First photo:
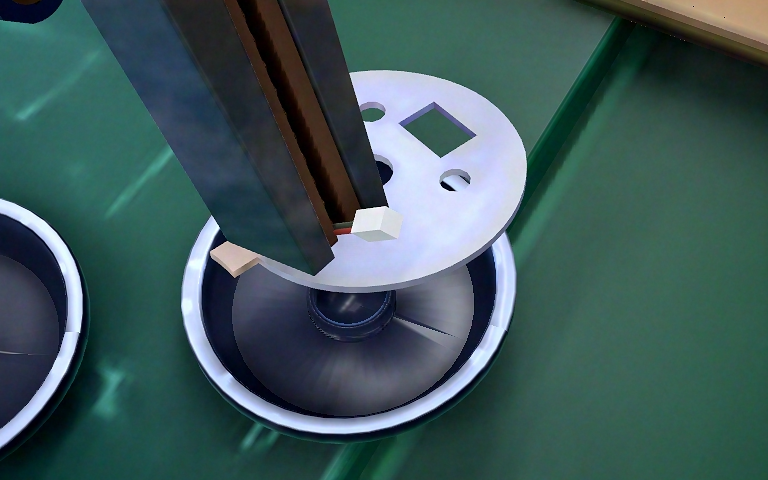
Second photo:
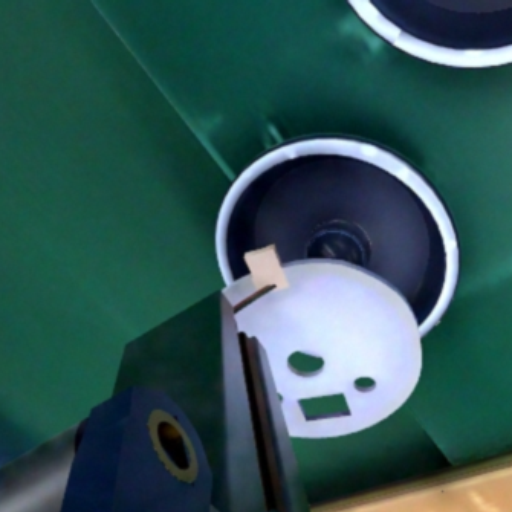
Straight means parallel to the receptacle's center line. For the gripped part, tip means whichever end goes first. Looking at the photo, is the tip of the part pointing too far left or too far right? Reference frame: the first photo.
It's pointing too far left.
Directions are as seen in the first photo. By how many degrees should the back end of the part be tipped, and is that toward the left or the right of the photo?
2°, toward the left.
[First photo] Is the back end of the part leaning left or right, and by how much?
Right, 2°
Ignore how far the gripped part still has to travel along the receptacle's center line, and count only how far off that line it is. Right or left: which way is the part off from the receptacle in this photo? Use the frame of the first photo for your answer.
It's off to the right.
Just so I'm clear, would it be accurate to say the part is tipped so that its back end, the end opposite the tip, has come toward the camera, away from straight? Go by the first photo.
No
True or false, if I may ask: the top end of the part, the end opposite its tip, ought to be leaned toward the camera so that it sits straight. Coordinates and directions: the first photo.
True
